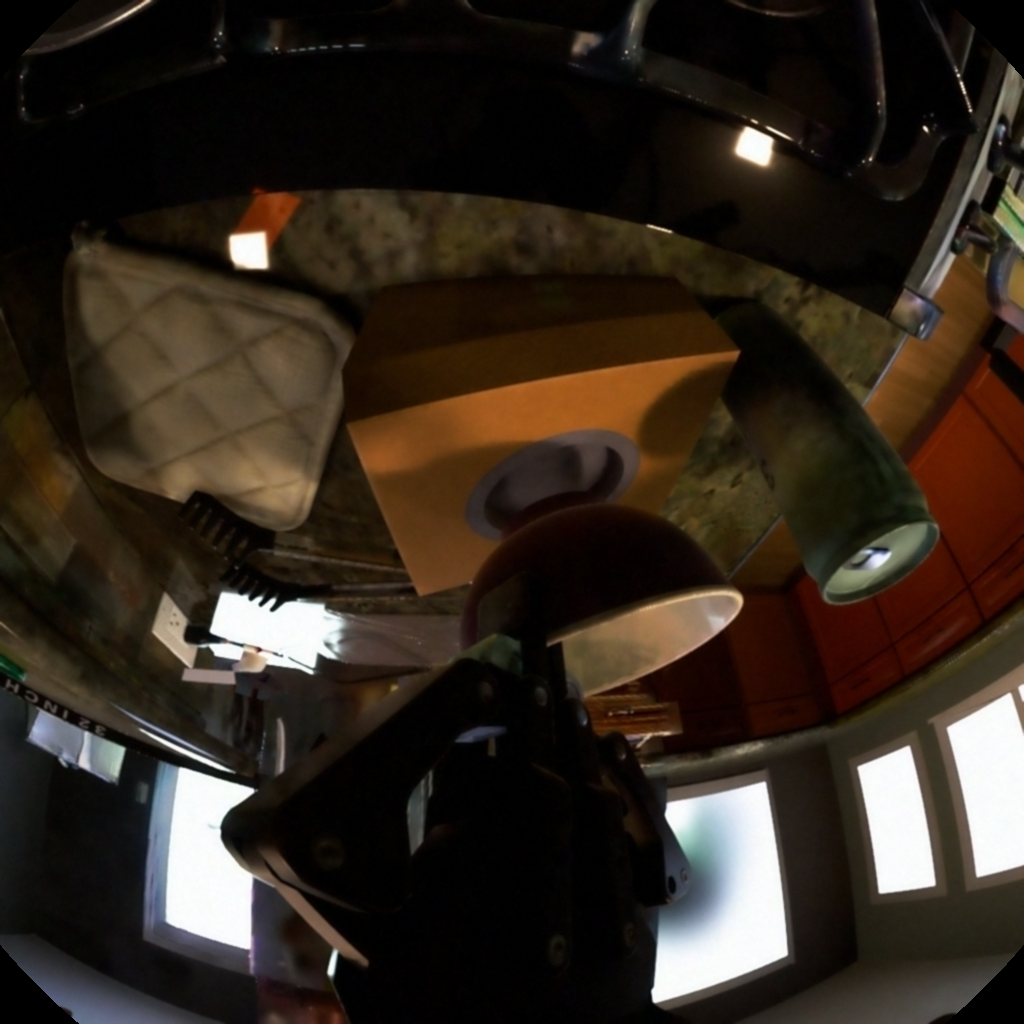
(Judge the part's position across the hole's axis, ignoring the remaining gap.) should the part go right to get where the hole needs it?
yes
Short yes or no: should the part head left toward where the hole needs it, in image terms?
No
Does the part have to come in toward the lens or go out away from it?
out
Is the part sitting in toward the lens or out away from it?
in
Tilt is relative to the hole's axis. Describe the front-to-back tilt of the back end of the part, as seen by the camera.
Leaning toward the camera
